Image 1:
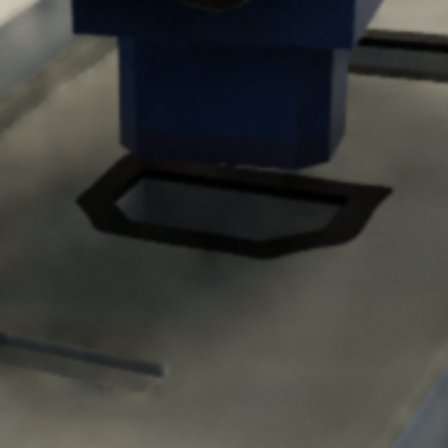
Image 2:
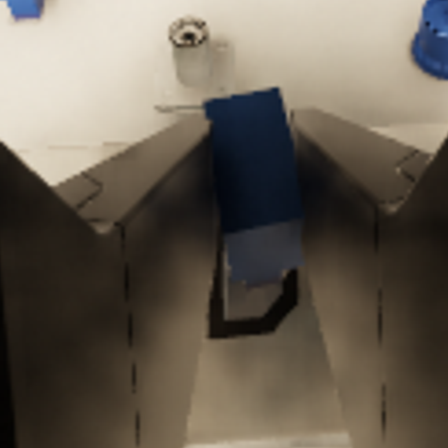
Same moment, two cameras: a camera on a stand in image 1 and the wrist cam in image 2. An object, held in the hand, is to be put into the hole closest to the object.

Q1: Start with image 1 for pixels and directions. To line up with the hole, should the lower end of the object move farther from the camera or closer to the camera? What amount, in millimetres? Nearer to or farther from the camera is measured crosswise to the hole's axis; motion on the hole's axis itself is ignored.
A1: 2.4 mm farther

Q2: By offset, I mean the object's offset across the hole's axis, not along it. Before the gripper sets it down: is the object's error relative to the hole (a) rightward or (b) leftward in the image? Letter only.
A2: a

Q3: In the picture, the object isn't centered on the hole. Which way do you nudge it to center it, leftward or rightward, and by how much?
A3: Leftward, 0.8 mm
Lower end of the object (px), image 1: (228, 143)
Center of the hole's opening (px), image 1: (219, 205)
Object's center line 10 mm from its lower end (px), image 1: (229, 21)
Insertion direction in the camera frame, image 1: [0.12, 0.87, 0.48]
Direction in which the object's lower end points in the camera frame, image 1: [0.11, 0.87, 0.49]
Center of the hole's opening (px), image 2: (251, 259)
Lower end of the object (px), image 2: (260, 234)
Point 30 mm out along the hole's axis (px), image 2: (242, 180)
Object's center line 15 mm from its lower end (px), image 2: (256, 193)
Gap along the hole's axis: 6.4 mm
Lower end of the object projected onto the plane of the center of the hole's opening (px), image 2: (261, 249)
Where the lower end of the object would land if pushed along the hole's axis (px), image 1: (229, 217)
